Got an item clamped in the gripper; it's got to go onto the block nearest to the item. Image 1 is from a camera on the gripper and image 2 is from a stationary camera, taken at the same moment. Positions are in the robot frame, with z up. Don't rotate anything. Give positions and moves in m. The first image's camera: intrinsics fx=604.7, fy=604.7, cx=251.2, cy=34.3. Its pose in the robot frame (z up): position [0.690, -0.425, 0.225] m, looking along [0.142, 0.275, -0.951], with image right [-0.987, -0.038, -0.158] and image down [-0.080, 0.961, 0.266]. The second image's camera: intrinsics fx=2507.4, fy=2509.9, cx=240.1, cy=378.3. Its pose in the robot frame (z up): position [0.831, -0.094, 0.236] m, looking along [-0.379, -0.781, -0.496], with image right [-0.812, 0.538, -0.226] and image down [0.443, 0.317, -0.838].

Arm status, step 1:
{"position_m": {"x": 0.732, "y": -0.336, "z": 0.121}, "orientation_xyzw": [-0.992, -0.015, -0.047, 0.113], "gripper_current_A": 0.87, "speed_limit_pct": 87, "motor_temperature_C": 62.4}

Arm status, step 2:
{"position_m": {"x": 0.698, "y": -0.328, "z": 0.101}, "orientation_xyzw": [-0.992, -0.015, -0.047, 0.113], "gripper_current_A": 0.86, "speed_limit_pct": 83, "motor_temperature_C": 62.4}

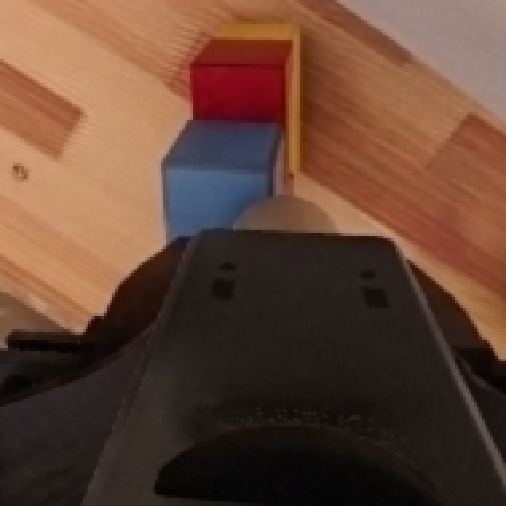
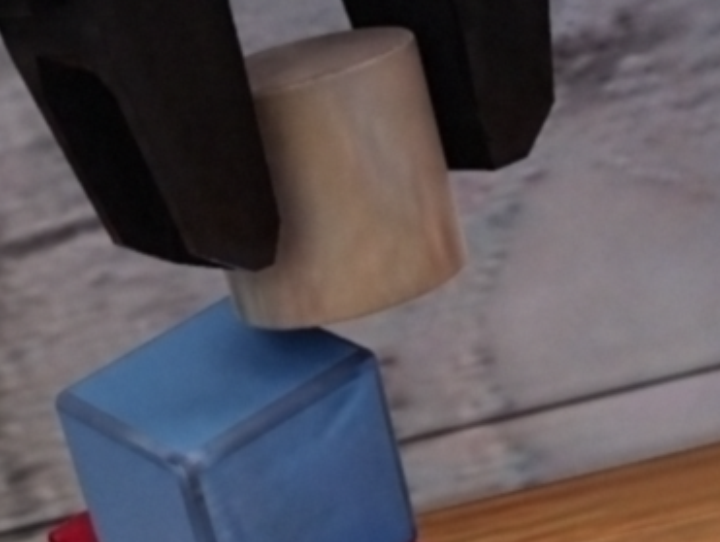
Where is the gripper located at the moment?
{"x": 0.698, "y": -0.328, "z": 0.101}
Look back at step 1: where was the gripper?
{"x": 0.732, "y": -0.336, "z": 0.121}
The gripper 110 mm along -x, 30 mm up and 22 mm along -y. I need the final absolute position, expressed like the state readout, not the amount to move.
{"x": 0.588, "y": -0.350, "z": 0.131}
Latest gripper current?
0.86 A
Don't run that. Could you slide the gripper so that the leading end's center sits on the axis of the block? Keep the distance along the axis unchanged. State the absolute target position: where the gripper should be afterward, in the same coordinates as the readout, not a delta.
{"x": 0.717, "y": -0.333, "z": 0.101}
